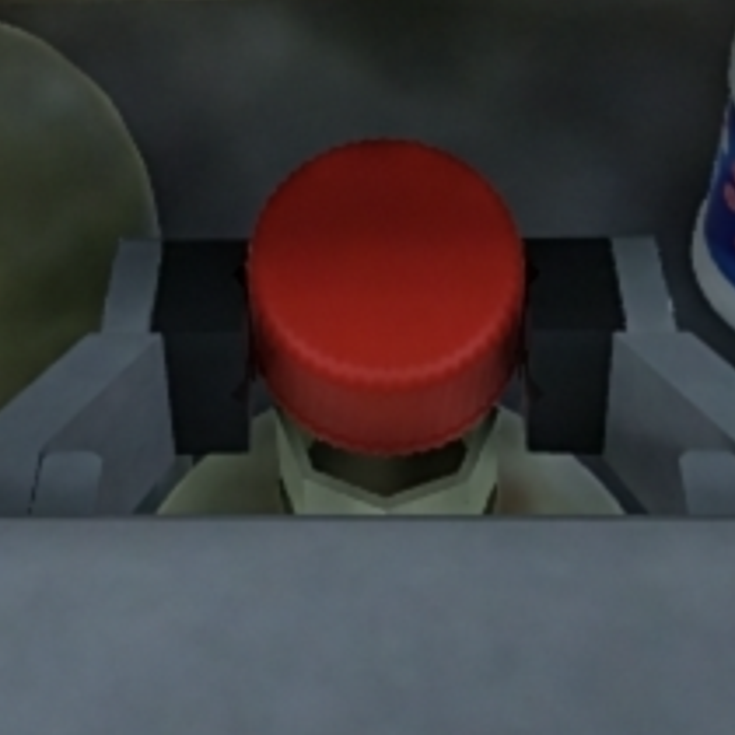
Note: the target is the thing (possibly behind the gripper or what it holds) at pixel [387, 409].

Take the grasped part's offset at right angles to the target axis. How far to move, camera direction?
7 mm toward the camera.
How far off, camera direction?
7 mm too far from the camera.
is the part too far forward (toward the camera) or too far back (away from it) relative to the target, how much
too far back, 7 mm
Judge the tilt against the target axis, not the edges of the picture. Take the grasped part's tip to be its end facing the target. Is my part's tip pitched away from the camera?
Yes.
